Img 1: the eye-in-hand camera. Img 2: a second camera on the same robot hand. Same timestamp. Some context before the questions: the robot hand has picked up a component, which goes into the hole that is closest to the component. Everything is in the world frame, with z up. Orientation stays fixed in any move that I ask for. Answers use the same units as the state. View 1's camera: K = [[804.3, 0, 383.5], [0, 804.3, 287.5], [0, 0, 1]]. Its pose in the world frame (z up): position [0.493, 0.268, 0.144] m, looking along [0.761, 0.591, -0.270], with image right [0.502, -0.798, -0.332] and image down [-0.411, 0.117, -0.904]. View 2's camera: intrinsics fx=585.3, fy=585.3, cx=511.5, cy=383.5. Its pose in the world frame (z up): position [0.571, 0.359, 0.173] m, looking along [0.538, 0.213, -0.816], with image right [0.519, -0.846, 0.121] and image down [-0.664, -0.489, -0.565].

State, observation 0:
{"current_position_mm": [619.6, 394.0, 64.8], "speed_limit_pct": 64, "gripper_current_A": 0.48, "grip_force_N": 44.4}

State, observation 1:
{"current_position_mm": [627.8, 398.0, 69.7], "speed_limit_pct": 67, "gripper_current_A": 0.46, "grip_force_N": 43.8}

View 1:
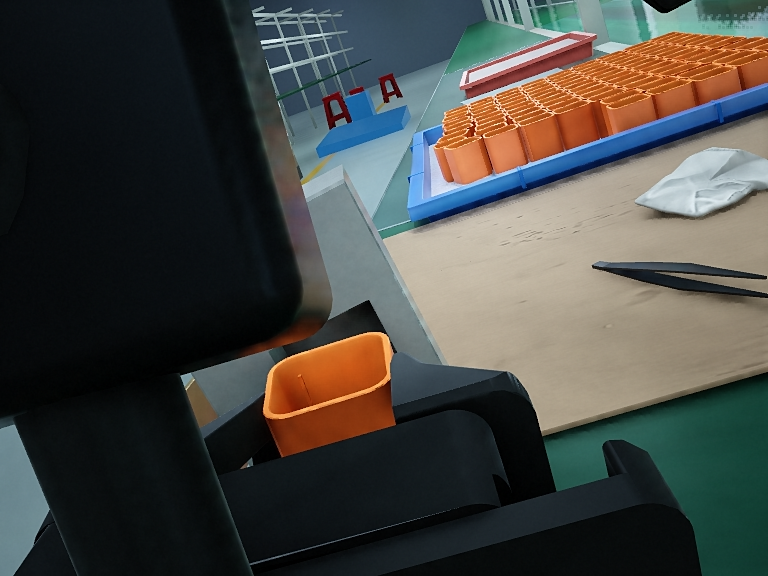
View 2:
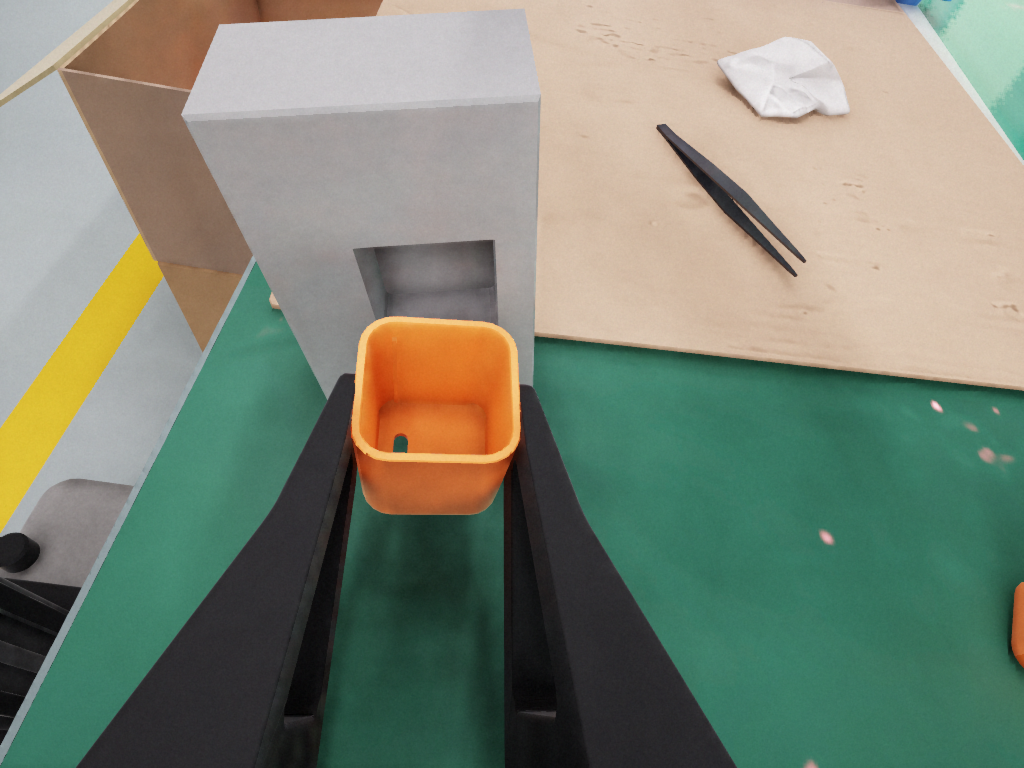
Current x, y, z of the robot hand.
[627.8, 398.0, 69.7]
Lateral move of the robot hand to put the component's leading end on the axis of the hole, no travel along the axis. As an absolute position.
[627.5, 398.5, 67.7]
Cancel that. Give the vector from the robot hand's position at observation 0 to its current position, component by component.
[8.2, 4.0, 4.9]
